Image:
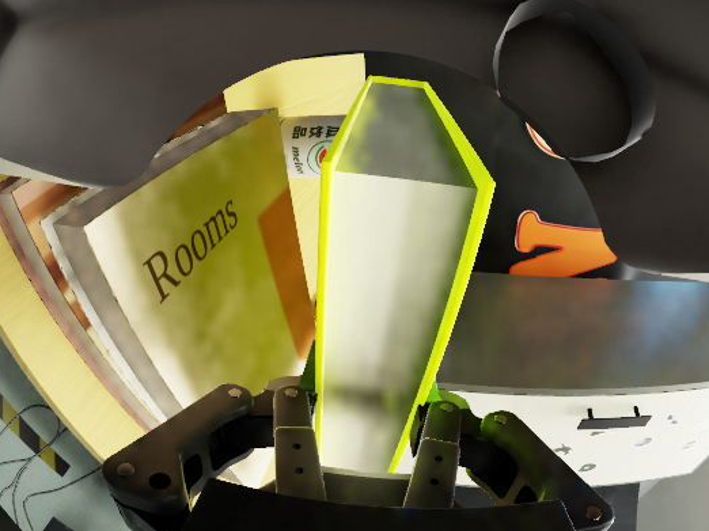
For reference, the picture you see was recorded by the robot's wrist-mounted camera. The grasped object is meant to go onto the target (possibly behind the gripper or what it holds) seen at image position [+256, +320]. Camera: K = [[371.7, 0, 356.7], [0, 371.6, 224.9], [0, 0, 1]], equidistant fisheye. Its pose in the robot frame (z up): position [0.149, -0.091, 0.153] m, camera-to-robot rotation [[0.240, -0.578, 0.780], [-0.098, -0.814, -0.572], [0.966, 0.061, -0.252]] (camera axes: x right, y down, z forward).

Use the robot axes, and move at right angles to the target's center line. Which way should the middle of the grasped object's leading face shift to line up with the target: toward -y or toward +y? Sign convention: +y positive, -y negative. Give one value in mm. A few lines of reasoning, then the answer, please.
Move toward the bottom of the picture ≈ 17.9 mm, along [-0.78, -0.62, 0.00]
Move away from the viewer ≈ 10.1 mm, along [0.62, -0.78, 0.00]
y: 17.9 × -0.62 + 10.1 × -0.78 = -19.0 mm
=> -19.0
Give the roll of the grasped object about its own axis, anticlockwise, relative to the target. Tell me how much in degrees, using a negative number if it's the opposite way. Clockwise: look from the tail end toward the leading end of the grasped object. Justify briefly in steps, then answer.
Across its leading end, its midline runs from (332, 411) to (356, 96)
Matched to the target, that would run from (332, 408) to (356, 97)
So it's rolled about 1° clockwise
=> -1
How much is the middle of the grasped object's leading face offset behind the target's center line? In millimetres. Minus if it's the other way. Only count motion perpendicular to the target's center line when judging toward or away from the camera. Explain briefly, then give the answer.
Leading end at (340, 304), target at (256, 320)
Gap along the axis ≈ 58.7 mm
Pushed straight on, it lands at (253, 292)
Its miss has a component of 7.4 px toward the viewer
Scale that way ≈ 0.73 px/mm
Offset = 7.4 / 0.73 = 10.1 mm
=> -10.1
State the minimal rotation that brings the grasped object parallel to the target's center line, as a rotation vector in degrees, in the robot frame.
[-10, -8, 0]
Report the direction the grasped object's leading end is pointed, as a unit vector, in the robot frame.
[-0.14, 0.17, -0.97]
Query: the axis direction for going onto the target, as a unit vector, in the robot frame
[0.00, 0.00, -1.00]
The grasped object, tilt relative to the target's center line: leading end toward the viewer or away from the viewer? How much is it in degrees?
toward, 13°
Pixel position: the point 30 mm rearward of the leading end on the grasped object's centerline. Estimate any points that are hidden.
(390, 310)
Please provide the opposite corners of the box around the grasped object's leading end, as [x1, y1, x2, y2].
[315, 75, 368, 511]
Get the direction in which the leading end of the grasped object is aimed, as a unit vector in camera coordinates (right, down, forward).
[-0.99, -0.12, 0.04]
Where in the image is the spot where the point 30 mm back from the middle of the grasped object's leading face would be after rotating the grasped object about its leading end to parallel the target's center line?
(390, 310)
